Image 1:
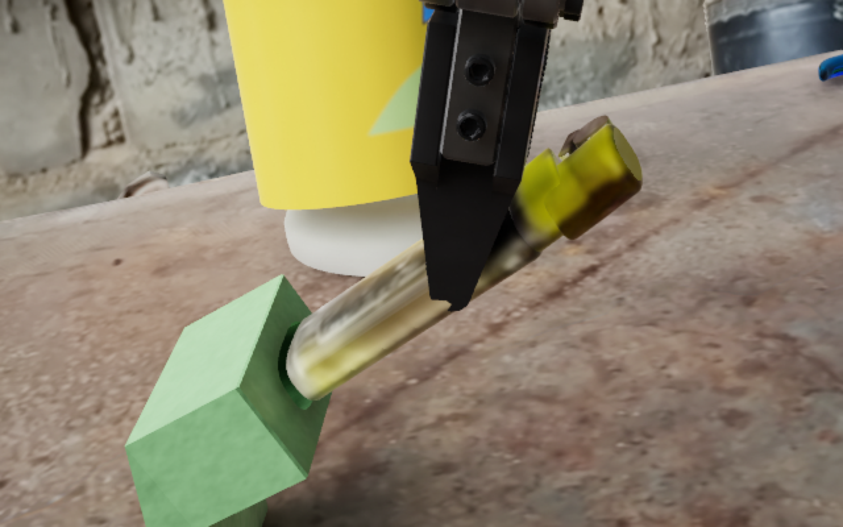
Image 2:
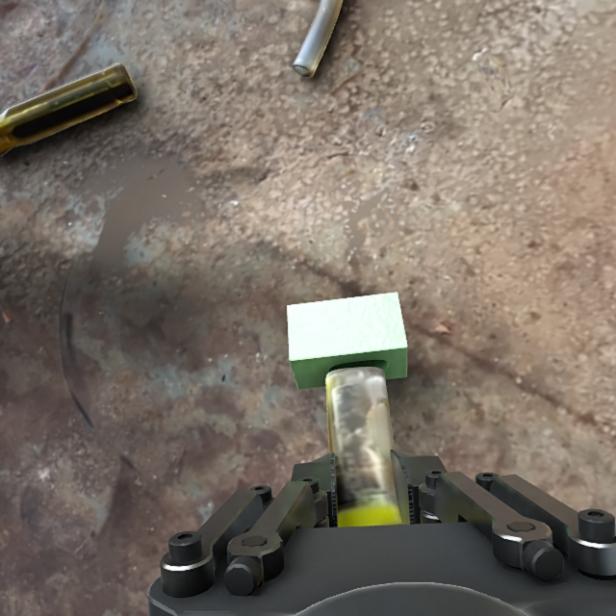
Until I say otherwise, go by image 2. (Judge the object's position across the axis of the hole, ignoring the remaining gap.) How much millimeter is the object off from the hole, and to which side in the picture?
2.0 mm to the left

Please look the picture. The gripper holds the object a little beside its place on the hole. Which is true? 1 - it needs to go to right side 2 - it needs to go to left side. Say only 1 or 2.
1

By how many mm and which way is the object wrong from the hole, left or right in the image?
2.0 mm left

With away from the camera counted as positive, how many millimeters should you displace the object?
0.7 mm

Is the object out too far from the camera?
No

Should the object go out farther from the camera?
Yes

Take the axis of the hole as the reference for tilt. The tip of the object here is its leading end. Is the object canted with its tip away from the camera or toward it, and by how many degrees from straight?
Tip away from the camera, 6.8°

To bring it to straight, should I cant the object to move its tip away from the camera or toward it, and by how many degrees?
Tip toward the camera, 6.8°

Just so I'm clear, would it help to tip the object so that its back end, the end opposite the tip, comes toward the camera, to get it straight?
No
